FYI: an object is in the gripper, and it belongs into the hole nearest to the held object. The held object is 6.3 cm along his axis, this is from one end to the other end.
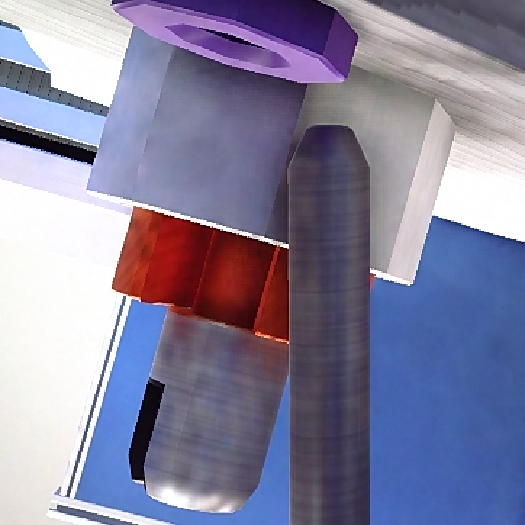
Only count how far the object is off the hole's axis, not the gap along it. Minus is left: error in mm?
9.6 mm
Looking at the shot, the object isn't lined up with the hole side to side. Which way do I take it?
Left
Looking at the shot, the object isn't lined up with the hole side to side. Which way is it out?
Right
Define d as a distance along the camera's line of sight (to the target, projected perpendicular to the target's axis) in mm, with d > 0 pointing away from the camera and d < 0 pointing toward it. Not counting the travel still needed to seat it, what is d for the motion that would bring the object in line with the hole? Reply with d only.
-4.2
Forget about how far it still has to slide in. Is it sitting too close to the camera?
No
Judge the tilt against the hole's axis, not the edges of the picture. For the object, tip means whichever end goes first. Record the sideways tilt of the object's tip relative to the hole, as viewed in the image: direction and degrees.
Left, 16°
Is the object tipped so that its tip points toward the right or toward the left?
Its tip points toward the left.
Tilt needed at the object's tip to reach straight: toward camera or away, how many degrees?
Away, 3°
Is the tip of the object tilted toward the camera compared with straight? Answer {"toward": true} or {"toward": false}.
{"toward": true}
